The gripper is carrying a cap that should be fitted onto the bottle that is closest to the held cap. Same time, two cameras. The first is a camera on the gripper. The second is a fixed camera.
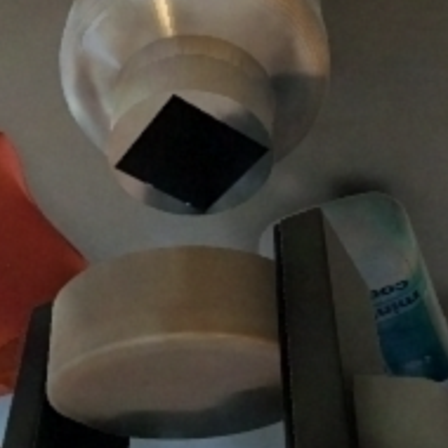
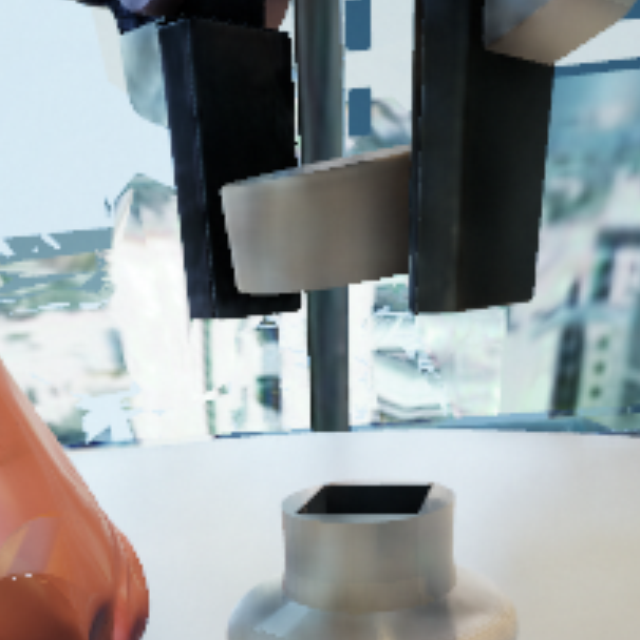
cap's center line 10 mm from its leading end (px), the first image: (186, 379)
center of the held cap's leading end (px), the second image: (363, 263)
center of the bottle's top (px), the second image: (366, 498)

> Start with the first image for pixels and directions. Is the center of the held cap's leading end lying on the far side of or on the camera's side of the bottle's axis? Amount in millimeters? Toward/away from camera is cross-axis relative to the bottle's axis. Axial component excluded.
0.0 mm

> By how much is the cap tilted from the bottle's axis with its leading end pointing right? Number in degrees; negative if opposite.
-5

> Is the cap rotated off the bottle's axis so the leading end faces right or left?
left
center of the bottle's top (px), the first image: (190, 158)
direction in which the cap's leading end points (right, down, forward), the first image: [-0.05, -0.84, 0.54]
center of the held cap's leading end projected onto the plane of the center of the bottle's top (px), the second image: (367, 499)

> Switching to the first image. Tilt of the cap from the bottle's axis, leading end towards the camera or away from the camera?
towards
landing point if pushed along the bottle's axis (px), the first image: (192, 159)
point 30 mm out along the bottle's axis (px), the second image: (363, 304)
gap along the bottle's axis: 35.6 mm
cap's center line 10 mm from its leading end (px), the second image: (356, 183)
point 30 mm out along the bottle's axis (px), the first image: (182, 288)
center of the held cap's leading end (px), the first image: (184, 317)

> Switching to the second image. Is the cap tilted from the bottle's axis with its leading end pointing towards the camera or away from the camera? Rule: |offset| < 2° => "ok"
away

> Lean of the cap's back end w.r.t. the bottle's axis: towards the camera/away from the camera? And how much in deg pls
7° towards
